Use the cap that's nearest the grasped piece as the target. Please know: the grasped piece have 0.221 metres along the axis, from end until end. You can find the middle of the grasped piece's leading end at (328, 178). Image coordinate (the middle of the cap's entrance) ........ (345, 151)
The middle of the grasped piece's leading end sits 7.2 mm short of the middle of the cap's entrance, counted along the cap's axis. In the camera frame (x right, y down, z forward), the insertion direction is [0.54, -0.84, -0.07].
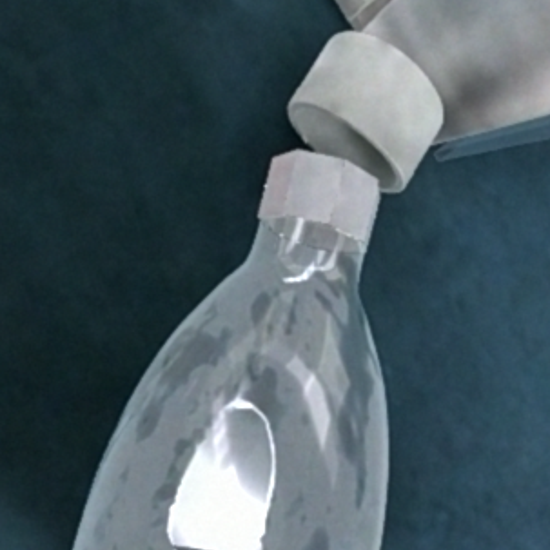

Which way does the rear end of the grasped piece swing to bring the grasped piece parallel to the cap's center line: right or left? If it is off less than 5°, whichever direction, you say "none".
Left
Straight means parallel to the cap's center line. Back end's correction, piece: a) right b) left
b
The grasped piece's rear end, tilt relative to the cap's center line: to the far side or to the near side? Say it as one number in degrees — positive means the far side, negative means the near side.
-6
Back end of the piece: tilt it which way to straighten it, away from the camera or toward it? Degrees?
Away from the camera, 6°
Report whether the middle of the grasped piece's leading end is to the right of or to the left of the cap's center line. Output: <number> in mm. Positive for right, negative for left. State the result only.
-0.1
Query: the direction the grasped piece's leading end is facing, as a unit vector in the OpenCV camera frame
[0.25, -0.97, -0.02]
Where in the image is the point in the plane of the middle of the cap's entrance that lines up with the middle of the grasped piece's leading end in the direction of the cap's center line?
(345, 151)
